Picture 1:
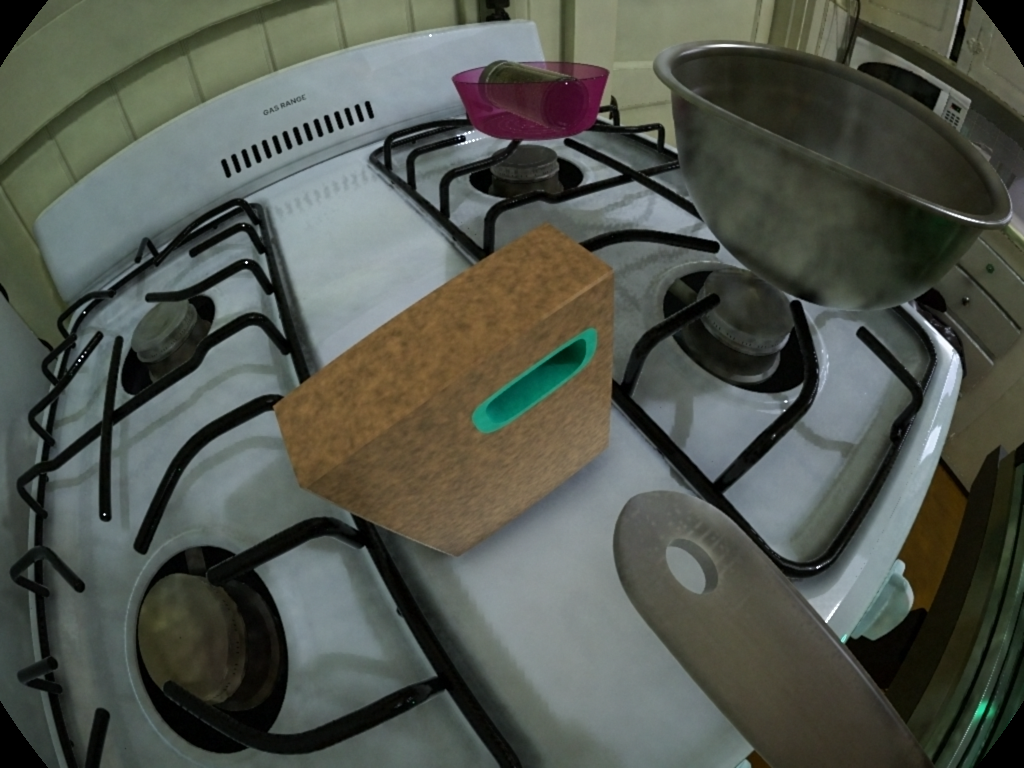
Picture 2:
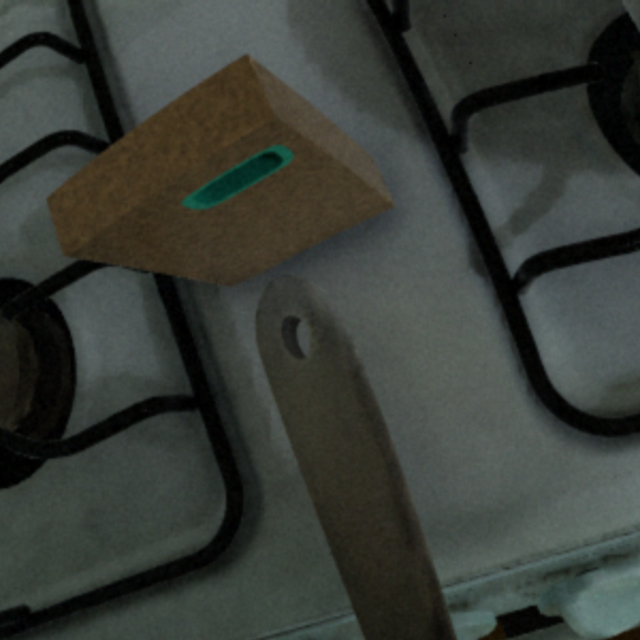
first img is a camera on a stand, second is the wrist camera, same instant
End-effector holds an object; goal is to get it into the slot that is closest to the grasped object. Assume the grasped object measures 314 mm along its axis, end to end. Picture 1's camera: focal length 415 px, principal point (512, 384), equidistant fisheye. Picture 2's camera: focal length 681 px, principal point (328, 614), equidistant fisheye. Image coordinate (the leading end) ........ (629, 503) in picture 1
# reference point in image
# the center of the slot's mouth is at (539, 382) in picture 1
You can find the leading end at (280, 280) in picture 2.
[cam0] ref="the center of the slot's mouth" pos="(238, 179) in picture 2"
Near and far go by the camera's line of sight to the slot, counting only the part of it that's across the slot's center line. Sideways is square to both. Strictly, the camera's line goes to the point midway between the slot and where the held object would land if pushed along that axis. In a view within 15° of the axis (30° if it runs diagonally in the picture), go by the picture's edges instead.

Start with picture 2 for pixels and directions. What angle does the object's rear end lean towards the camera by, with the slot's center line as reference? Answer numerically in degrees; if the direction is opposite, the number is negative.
+1
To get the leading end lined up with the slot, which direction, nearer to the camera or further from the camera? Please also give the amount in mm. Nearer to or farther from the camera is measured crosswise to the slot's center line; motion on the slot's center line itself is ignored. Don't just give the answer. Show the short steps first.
Picture 2: leading end at (280, 280), slot at (238, 179)
Picture 1: leading end at (629, 503), slot at (539, 382)
Let g be the gap along the axis, d the offset away from picture 2's camera, and s the offset to the right in picture 2
s ≈ 0.5 mm
In picture 2 it looks 27.8 mm out along the axis: 0.89 g + 0.46 d = 27.8
In picture 1 it looks -2.6 mm across the axis (right is positive): -0.59 d + 0.81 s = -2.6
Solving: g = 28.6 mm, d = 5.1 mm
=> Nearer, 5.1 mm
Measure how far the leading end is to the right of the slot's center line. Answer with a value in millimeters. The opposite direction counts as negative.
+0.5
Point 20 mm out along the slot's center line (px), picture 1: (605, 455)
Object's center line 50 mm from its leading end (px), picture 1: (797, 695)
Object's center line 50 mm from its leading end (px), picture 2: (349, 467)
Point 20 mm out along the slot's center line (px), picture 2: (264, 244)
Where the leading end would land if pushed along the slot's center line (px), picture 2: (243, 186)
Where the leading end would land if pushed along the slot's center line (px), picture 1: (536, 398)
